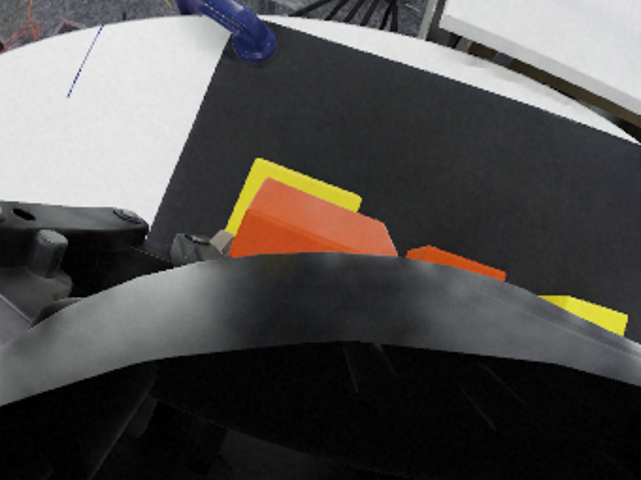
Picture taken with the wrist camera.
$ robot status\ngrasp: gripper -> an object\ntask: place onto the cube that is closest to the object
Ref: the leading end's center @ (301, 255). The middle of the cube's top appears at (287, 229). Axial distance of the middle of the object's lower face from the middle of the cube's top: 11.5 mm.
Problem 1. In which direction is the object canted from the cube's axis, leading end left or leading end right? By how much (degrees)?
Unclear from this view: probably between 12 degrees left and 28 degrees right. A closer look or another angle would help.
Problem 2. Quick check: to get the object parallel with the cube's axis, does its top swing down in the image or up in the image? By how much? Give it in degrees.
Can't tell exactly from this view: somewhere between 51 degrees up and 11 degrees up. A closer look or another angle would help.
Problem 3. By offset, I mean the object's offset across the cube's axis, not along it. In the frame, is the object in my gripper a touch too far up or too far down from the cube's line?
down
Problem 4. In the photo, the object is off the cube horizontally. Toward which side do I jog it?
The left side
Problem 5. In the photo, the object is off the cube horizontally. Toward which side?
The right side
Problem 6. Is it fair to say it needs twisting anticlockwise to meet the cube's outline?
Yes
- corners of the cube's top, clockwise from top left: (256, 155), (363, 195), (321, 305), (211, 261)
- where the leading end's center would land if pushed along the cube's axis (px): (302, 256)
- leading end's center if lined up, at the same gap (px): (286, 227)
